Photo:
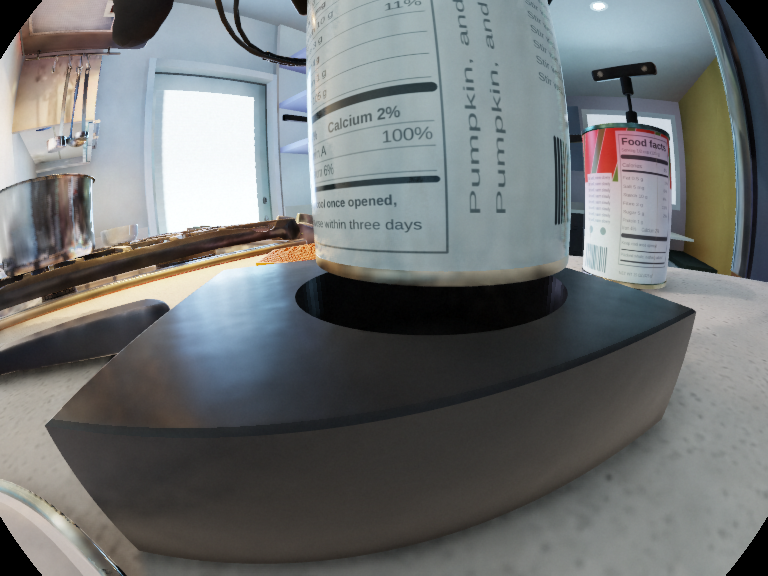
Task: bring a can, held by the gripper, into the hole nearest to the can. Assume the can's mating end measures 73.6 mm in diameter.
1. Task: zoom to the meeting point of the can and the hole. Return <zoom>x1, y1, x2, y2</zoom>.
<zoom>180, 0, 640, 460</zoom>
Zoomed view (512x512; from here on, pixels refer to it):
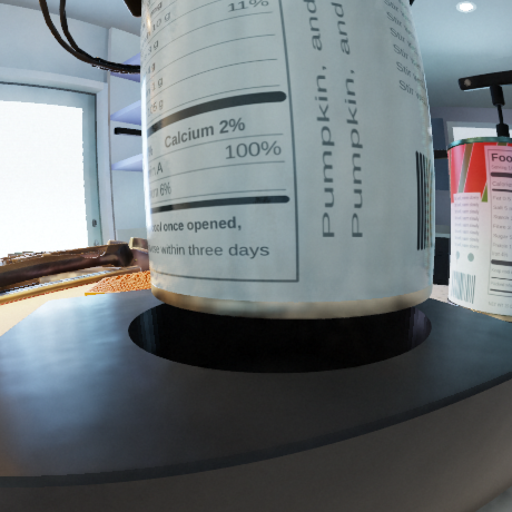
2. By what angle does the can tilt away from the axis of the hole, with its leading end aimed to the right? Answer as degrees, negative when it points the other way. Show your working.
Leading end at (291, 280)
50 mm back along its center line: (284, 96)
If it were straight, that would be at (281, 98)
The difference has a component of 2.4 px to the right
At about 3.77 px/mm, that's 2.4 / 3.77 = 0.6 mm
Its top leans asin(0.6 / 50) = 1° that way, so its leading end points to the left
Answer: -1
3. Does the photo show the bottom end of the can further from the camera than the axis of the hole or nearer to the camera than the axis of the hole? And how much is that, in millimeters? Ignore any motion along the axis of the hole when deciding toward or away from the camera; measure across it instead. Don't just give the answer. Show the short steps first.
Leading end at (291, 280), hole at (279, 311)
Gap along the axis ≈ 6.7 mm
Pushed straight in, it lands at (292, 304)
Its miss has a component of 6.9 px further from the camera
Scale that way ≈ 0.9 px/mm
Offset = 6.9 / 0.9 = 7.7 mm
Answer: 7.7 mm further
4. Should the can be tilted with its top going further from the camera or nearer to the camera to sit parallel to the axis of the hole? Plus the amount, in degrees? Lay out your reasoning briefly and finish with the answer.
If it were straight, the can would be seen about 81° from end-on
It's seen about 80° from end-on
Its top leans 81 - 80 = 1° nearer to the camera, so its leading end points further from the camera
Answer: 1° further
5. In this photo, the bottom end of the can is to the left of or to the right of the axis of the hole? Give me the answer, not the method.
right
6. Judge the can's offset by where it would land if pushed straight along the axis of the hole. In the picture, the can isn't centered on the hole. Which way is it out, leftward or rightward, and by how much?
Rightward, 3.3 mm
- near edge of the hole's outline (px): (275, 373)
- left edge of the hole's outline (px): (141, 313)
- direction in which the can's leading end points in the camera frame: [0.05, 0.96, 0.29]
